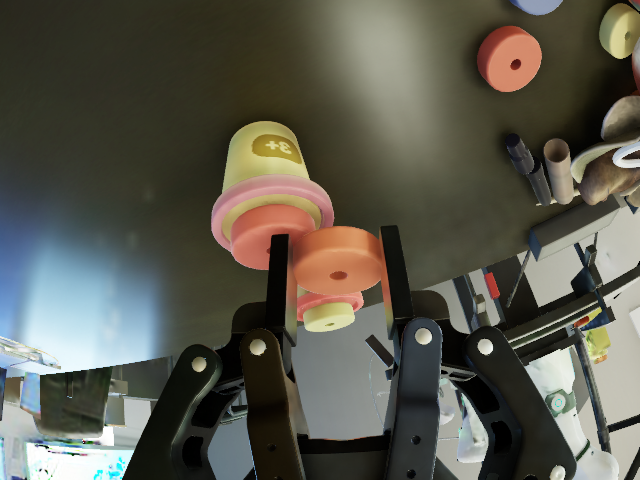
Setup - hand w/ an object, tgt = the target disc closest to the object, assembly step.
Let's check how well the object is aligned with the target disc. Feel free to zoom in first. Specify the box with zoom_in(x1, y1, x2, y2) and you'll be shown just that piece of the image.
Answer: zoom_in(180, 80, 480, 380)
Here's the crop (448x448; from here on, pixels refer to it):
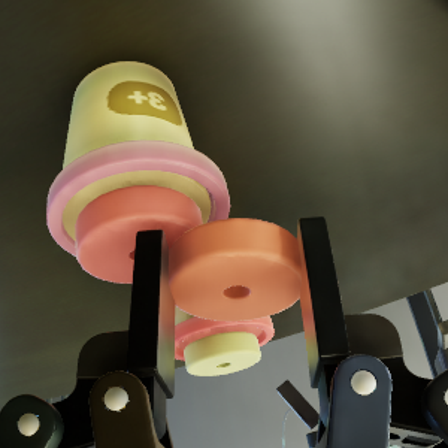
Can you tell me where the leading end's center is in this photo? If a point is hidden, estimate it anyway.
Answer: (234, 257)
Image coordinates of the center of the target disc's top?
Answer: (141, 255)
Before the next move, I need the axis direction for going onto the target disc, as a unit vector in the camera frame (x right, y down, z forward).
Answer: [-0.17, -0.84, 0.51]
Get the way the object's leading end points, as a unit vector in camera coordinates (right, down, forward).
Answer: [-0.01, -0.82, 0.58]
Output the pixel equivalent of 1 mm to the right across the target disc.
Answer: 3.5
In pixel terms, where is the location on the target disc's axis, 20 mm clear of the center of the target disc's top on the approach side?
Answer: (149, 321)
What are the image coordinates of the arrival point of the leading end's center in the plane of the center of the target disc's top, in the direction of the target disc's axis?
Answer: (230, 239)
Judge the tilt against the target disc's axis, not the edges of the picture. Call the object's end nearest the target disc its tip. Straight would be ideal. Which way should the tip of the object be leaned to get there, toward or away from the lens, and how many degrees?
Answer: Toward the lens, 5°
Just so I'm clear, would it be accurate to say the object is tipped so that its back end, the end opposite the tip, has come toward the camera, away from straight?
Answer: Yes
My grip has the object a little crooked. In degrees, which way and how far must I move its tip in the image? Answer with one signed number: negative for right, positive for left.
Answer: 9°
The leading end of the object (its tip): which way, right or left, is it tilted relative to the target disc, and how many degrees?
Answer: Right, 9°
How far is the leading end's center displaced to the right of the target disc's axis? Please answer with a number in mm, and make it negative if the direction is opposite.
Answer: 25.2
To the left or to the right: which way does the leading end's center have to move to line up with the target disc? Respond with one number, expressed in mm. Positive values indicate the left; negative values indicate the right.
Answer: 25.2
